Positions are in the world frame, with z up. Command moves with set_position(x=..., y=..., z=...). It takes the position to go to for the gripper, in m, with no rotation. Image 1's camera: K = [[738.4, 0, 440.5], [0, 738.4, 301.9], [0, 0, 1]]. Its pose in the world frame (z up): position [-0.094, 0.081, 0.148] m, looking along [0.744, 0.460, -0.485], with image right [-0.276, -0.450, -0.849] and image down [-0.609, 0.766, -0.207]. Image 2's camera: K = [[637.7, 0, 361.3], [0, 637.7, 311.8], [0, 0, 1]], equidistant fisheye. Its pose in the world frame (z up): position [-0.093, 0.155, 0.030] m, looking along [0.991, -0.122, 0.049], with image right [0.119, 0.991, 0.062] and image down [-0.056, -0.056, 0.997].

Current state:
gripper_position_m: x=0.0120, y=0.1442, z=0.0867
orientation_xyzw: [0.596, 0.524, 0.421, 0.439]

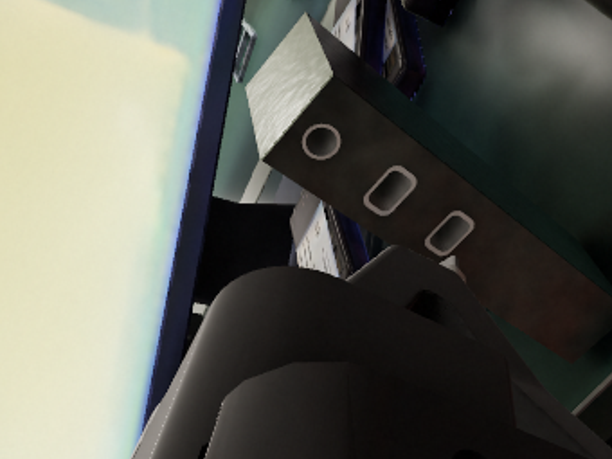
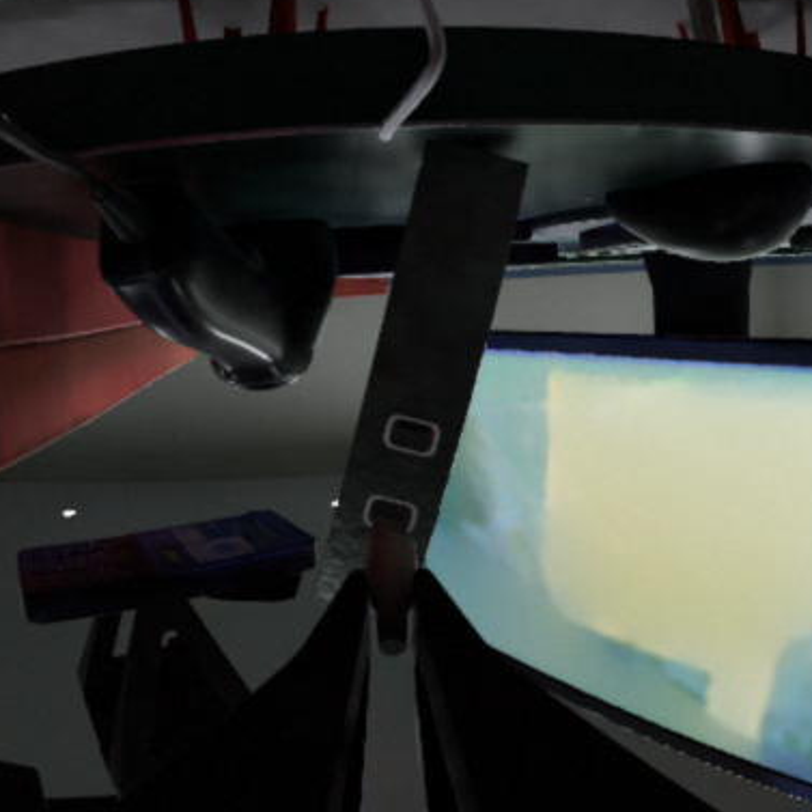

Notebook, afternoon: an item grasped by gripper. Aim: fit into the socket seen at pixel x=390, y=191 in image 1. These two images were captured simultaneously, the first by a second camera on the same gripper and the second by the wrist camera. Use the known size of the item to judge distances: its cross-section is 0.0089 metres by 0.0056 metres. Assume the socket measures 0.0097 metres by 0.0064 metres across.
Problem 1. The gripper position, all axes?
x=0.0120, y=0.1442, z=0.0867

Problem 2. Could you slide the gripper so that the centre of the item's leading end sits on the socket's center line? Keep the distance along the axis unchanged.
set_position(x=0.0120, y=0.1422, z=0.0941)

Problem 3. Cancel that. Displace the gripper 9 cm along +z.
set_position(x=0.0120, y=0.1442, z=0.1767)
